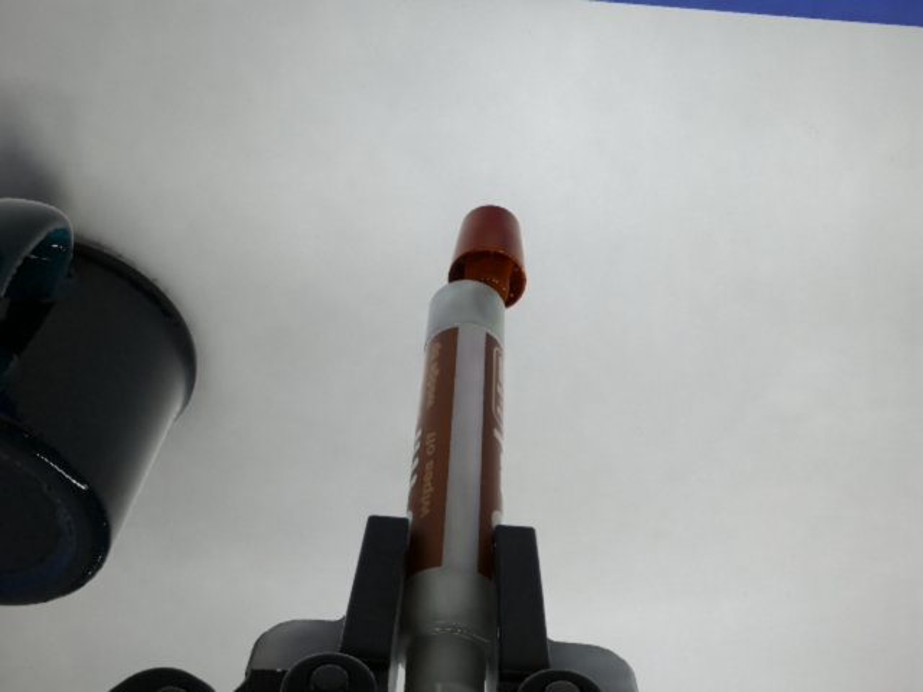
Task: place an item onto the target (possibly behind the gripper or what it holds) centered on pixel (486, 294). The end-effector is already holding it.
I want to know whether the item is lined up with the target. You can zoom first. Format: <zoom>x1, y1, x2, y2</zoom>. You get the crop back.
<zoom>370, 220, 580, 430</zoom>
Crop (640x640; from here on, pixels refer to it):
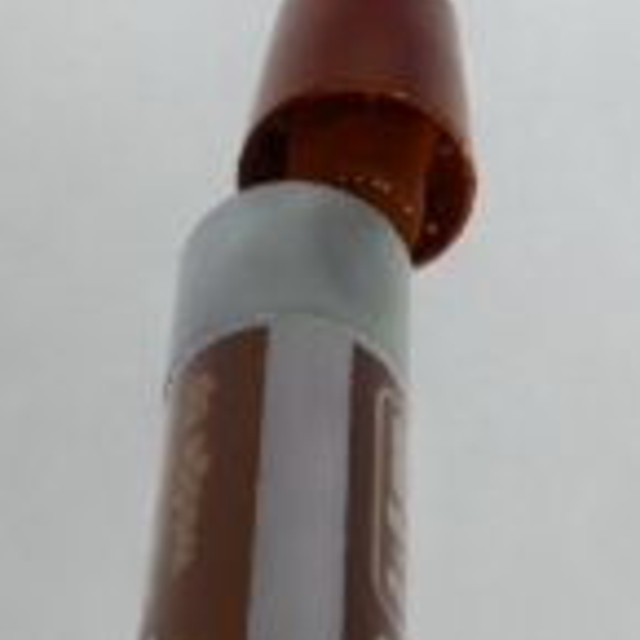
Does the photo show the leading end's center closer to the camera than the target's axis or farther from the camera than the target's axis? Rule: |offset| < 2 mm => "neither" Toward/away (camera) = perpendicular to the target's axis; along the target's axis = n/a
farther
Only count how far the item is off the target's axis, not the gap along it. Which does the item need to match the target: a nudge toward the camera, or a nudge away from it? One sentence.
It needs a nudge toward the camera.
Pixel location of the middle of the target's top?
(353, 225)
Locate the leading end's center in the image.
(295, 278)
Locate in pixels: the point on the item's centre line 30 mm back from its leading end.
(279, 540)
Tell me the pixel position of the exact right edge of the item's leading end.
(413, 285)
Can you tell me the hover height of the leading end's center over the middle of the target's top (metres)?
0.003 m
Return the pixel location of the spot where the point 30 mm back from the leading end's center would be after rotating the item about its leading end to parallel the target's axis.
(274, 538)
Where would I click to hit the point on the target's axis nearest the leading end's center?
(352, 244)
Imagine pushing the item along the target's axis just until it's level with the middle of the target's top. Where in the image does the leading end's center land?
(296, 258)
